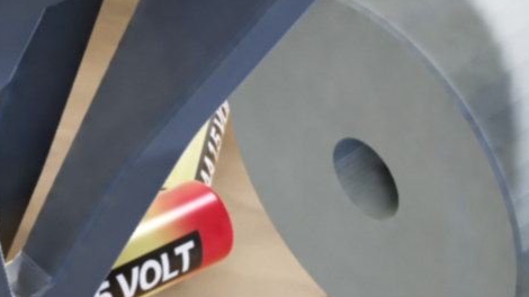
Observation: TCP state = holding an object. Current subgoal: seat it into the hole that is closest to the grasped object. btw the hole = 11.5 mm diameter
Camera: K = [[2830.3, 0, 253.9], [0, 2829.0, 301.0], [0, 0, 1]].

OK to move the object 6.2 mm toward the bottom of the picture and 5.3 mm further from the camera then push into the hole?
Not yet. Tilt the object's back end 6° toward the bottom of the picture and 5° further from the camera, pivoting on its leading end. Then make that move, and slide it straight in.
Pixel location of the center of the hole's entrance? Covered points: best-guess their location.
[365, 179]
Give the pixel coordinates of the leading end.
[206, 219]
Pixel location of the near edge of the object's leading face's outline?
[227, 206]
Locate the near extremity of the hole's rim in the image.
[387, 166]
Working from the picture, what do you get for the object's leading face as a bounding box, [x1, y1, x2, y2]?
[178, 178, 235, 259]
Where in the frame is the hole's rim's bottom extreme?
[390, 219]
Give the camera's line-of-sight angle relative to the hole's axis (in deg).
58
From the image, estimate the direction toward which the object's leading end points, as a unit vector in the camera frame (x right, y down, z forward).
[0.74, -0.37, 0.56]
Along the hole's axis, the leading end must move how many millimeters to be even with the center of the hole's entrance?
24.8 mm
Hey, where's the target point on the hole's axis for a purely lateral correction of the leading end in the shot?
[216, 275]
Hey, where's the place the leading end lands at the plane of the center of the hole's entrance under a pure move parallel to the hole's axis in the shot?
[357, 124]
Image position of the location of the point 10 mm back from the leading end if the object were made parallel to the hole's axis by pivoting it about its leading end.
[142, 259]
